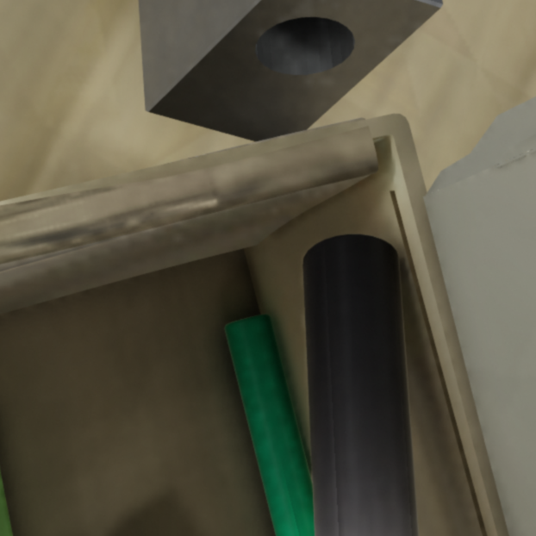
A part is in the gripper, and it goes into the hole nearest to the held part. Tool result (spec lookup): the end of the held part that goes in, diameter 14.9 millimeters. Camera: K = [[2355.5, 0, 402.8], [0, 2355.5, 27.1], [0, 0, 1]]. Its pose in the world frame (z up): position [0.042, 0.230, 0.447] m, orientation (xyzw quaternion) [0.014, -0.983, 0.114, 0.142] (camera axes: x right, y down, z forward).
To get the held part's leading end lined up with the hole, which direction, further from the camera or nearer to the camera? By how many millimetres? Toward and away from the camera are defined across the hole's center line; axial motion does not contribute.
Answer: 2.0 mm nearer
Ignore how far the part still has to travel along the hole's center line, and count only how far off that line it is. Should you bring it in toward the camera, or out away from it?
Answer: In toward the camera
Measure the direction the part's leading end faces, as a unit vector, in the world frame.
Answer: [-0.06, -0.92, -0.40]
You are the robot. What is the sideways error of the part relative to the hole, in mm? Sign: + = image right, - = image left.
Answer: +3.4 mm
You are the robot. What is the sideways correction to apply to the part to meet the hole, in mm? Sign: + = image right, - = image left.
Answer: -3.4 mm
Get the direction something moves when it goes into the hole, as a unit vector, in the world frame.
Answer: [0.00, -0.92, -0.39]
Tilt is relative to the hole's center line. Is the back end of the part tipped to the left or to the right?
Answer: left
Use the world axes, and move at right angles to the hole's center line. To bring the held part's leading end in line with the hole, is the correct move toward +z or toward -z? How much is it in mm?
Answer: 0.8 mm +z
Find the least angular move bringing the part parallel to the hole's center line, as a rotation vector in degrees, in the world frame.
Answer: [0, -1, 3]
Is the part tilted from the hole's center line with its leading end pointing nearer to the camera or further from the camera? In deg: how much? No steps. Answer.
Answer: 1.4° further
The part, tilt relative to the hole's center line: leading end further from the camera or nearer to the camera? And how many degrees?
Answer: 1.4° further
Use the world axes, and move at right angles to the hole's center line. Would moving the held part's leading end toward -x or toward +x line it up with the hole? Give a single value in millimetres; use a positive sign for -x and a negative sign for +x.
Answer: -3.8
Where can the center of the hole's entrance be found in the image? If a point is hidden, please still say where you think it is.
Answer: (305, 46)
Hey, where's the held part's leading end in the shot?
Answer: (350, 257)
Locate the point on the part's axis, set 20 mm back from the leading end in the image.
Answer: (357, 371)
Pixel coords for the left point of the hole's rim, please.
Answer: (255, 52)
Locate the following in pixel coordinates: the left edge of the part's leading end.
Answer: (302, 260)
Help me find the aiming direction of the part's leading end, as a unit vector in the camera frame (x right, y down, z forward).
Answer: [-0.06, -0.80, 0.60]
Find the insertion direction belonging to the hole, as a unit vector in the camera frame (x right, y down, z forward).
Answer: [-0.11, -0.81, 0.57]
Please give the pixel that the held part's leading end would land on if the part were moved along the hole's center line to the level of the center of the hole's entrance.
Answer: (326, 51)
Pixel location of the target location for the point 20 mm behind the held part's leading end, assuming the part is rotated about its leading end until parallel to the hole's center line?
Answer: (364, 372)
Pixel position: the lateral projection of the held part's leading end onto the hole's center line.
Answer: (328, 253)
